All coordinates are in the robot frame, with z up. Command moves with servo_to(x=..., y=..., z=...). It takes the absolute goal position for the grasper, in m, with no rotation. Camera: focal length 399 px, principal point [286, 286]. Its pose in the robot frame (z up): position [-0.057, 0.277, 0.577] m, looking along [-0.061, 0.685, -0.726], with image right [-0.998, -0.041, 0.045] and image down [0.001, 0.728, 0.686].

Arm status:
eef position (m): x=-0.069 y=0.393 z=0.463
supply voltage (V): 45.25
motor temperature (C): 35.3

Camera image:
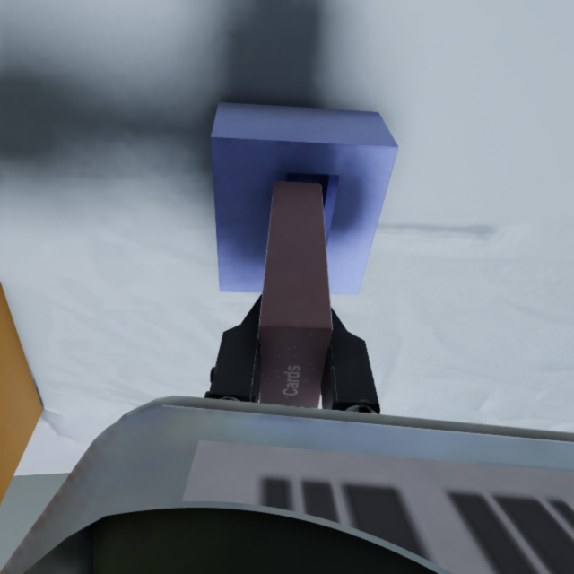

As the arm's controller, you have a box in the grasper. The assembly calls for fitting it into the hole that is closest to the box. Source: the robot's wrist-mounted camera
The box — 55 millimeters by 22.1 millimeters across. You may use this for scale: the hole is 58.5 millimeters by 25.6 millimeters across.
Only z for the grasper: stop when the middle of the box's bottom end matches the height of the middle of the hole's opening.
servo_to(x=-0.069, y=0.393, z=0.454)
